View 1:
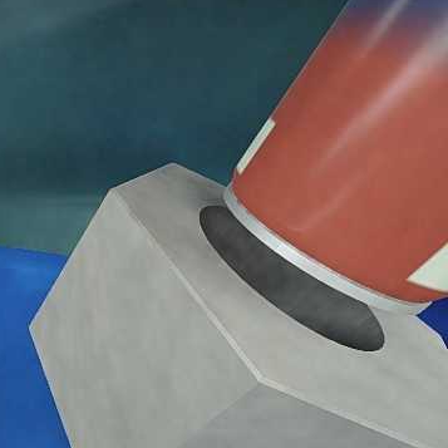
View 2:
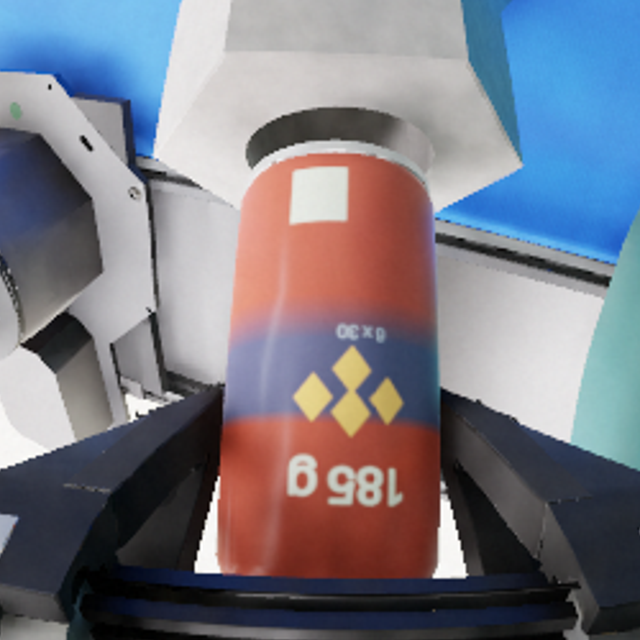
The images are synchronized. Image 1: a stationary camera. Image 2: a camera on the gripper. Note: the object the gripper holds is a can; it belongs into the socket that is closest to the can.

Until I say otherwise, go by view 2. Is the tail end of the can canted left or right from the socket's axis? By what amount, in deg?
0.6 degrees left
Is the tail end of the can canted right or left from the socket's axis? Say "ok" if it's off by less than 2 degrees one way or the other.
ok
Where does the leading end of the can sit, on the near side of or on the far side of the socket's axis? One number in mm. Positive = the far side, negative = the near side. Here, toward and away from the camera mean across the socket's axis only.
0.2
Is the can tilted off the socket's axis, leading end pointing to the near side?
no
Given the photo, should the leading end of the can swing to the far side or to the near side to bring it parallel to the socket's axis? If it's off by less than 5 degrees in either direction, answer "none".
none
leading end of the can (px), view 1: (313,239)
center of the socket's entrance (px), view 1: (284,265)
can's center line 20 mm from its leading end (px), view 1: (370,175)
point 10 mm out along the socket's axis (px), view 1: (310,239)
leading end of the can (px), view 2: (337,191)
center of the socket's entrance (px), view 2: (339,158)
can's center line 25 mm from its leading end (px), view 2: (335,274)
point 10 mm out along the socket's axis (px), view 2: (338,189)
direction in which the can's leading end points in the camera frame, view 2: [0.03, -0.94, 0.33]
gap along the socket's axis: 10.5 mm
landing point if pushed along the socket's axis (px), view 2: (338,159)
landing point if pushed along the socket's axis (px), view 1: (285,266)
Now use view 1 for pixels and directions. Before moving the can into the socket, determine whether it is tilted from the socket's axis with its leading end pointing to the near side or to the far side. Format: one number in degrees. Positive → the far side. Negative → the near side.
1.3
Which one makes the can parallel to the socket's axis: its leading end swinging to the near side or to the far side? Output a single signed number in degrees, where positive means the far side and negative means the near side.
-1.3
